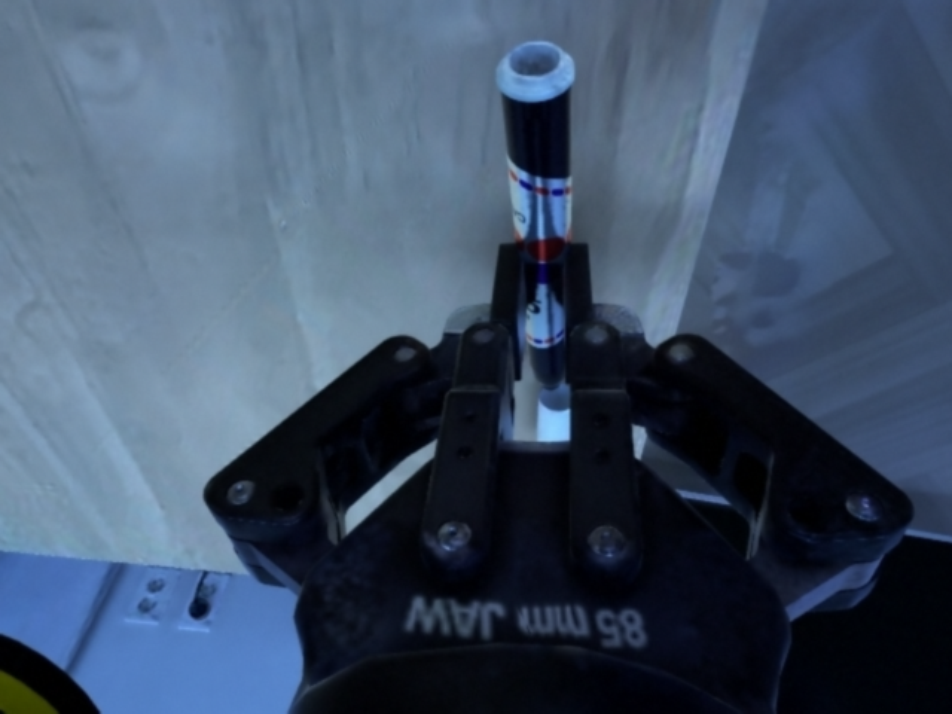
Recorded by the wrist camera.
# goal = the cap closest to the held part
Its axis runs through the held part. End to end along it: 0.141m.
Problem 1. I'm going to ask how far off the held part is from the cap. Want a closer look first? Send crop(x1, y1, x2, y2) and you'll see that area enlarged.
crop(460, 310, 610, 460)
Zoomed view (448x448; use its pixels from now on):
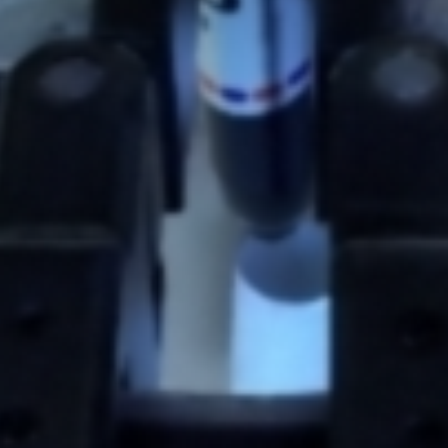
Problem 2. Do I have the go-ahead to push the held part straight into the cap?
Not yet. Tilt the held part's tail end 3 degrees right and 14 degrees farther from the camera, pivoting on its leading end. Move the held part 2.9 mm right and 2.3 mm closer to the camera. Then push it straight in.
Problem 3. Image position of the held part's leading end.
(271, 237)
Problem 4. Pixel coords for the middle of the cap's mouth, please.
(292, 261)
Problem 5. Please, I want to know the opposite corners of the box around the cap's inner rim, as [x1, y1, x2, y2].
[237, 221, 347, 303]
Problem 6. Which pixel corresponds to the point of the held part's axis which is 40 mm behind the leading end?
(263, 64)
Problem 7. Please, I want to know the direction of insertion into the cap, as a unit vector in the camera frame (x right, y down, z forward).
[0.03, 0.71, 0.71]
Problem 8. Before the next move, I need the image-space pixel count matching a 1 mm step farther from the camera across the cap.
5.9
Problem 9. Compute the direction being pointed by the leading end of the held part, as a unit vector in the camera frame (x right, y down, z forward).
[0.12, 0.52, 0.85]
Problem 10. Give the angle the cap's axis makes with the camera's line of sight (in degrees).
42 degrees
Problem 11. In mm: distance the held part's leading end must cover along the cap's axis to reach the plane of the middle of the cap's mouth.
1.7 mm
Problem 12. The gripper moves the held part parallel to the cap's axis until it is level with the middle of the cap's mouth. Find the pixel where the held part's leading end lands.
(271, 246)
